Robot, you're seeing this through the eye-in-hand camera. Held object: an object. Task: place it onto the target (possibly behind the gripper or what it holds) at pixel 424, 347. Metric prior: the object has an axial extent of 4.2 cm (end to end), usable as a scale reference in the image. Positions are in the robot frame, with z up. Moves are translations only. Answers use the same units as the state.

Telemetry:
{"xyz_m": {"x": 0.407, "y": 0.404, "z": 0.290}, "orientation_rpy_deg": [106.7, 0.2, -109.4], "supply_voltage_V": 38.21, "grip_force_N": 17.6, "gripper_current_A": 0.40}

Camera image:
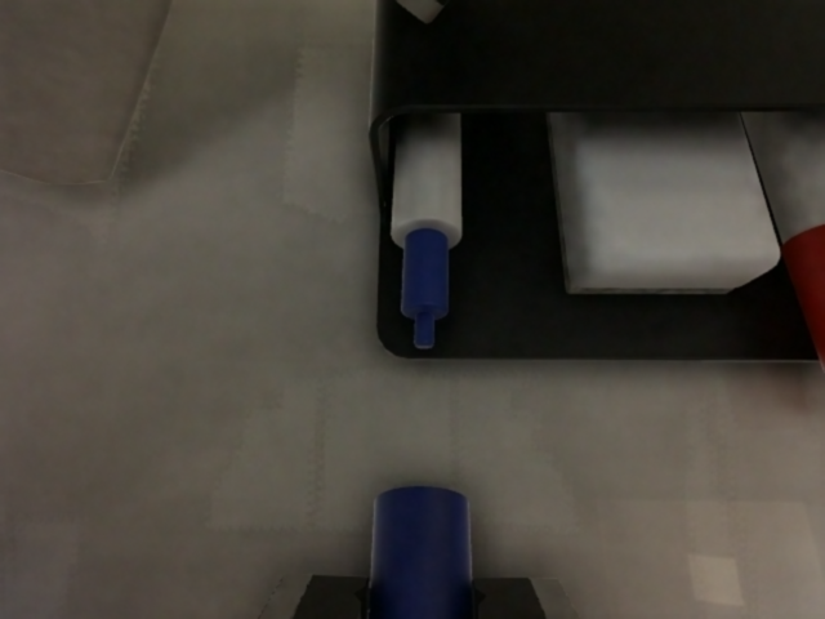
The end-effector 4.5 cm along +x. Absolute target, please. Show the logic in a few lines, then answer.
Now at {"x": 0.407, "y": 0.404, "z": 0.290}
Move by {"x": 0.045, "y": 0.000, "z": 0.000}
x: 0.407 + 0.045 = 0.452
y: 0.404 + 0.000 = 0.404
z: 0.290 + 0.000 = 0.290
Final answer: {"x": 0.452, "y": 0.404, "z": 0.290}

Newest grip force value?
17.6 N

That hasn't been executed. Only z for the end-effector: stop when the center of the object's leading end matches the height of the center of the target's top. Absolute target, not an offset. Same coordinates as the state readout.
{"x": 0.407, "y": 0.404, "z": 0.258}
